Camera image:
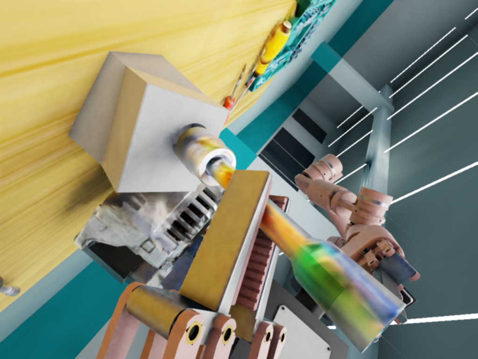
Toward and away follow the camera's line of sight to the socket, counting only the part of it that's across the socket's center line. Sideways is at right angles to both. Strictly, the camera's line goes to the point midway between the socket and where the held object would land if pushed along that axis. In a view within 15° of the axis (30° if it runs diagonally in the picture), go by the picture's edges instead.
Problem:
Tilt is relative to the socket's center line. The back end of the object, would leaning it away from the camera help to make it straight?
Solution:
Yes
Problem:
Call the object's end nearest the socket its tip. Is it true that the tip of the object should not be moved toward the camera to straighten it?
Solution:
No
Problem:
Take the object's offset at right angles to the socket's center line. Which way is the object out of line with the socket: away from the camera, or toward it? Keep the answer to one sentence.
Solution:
It is out of line toward the camera.
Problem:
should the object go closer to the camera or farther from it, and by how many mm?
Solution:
farther from the camera, 3 mm
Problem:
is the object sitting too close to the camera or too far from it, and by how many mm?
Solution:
too close to the camera, 3 mm
